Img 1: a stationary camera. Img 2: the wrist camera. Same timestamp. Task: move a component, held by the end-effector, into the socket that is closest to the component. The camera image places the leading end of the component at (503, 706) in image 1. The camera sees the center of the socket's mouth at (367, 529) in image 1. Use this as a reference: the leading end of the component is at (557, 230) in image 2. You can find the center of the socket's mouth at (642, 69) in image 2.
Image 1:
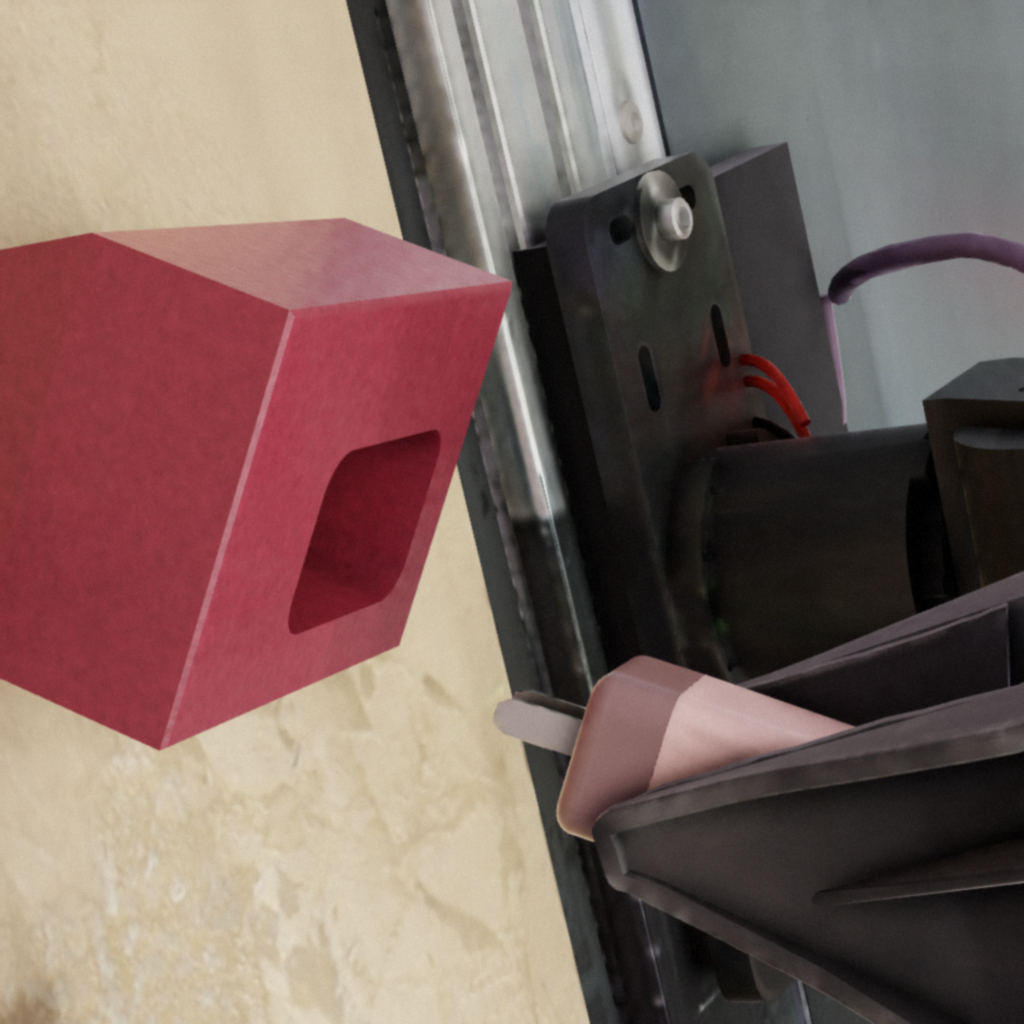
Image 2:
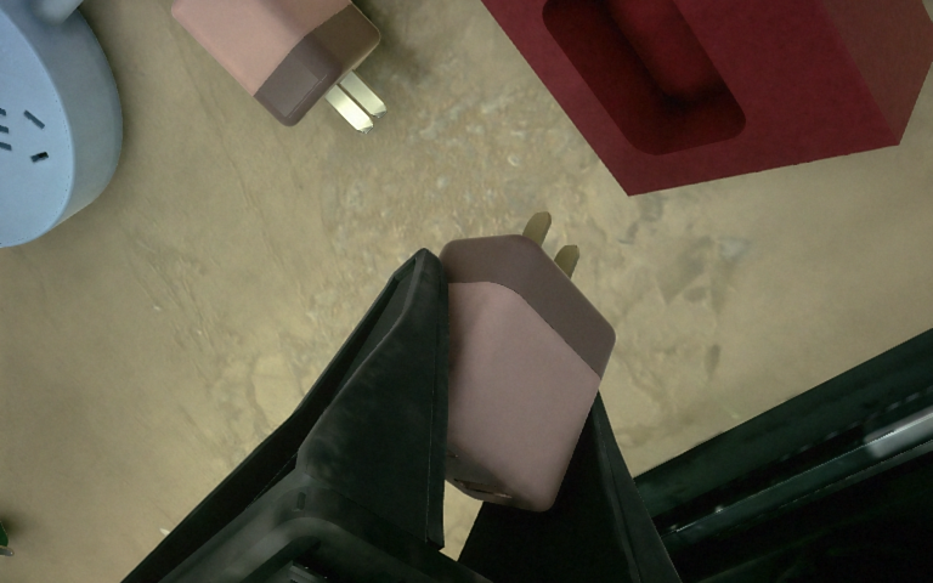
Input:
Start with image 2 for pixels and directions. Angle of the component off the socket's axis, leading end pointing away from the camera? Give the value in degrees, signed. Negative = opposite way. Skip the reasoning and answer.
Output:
-1.5
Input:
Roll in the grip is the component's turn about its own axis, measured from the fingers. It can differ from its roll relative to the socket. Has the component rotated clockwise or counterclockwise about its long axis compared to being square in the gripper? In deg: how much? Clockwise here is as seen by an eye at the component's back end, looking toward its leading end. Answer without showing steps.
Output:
11.7 degrees clockwise
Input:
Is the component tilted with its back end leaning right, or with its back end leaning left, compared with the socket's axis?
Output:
Right
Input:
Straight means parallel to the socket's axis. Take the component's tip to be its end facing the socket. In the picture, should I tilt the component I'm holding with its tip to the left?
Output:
No
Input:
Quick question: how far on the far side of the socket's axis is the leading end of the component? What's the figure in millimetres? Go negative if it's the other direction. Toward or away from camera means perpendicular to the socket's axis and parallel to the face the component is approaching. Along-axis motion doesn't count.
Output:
+31.7
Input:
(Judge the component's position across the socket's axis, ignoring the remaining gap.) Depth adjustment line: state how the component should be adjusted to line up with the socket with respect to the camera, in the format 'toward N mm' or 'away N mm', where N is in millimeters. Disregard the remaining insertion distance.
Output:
toward 31.7 mm
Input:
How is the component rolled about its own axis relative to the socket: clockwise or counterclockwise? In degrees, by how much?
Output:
7.2 degrees clockwise
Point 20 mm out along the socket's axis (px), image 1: (475, 574)
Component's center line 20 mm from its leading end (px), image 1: (614, 743)
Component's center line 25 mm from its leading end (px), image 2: (520, 319)
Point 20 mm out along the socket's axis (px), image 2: (603, 130)
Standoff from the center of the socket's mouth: 25.8 mm
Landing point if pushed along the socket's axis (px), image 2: (603, 155)
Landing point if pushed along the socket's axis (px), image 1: (370, 650)
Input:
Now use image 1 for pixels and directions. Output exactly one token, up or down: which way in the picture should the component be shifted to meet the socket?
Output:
up
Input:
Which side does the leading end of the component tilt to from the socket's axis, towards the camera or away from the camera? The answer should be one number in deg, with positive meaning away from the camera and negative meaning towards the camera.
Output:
-6.2
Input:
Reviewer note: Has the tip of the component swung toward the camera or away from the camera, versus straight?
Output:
The tip has swung 6.2° toward the camera.
